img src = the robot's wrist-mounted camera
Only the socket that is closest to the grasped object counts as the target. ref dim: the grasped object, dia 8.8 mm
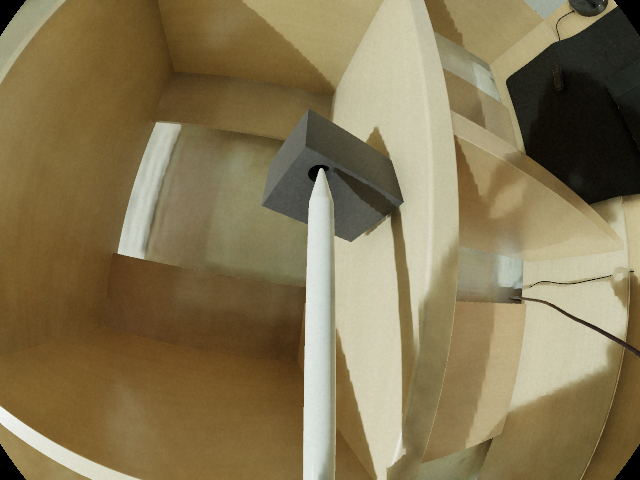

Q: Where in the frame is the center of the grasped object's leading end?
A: (321, 169)

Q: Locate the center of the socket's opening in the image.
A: (320, 174)

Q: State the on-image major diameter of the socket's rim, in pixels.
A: 25 px

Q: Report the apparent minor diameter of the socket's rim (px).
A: 19 px

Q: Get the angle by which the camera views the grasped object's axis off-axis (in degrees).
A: 47°

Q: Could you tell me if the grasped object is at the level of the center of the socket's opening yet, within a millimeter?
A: No

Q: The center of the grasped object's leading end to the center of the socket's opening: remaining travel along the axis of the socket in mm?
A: 5.5 mm

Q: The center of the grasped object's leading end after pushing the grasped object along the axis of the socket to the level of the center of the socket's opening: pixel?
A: (321, 160)

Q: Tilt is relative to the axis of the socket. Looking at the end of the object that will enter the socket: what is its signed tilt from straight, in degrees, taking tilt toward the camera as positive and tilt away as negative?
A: 8°

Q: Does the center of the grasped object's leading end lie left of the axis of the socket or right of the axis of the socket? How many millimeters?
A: Right, 0.5 mm

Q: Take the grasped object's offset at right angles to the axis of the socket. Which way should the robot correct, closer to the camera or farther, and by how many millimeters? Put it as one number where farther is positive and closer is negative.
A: +7.3 mm

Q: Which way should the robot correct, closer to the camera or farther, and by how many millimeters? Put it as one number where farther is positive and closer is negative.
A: +7.3 mm
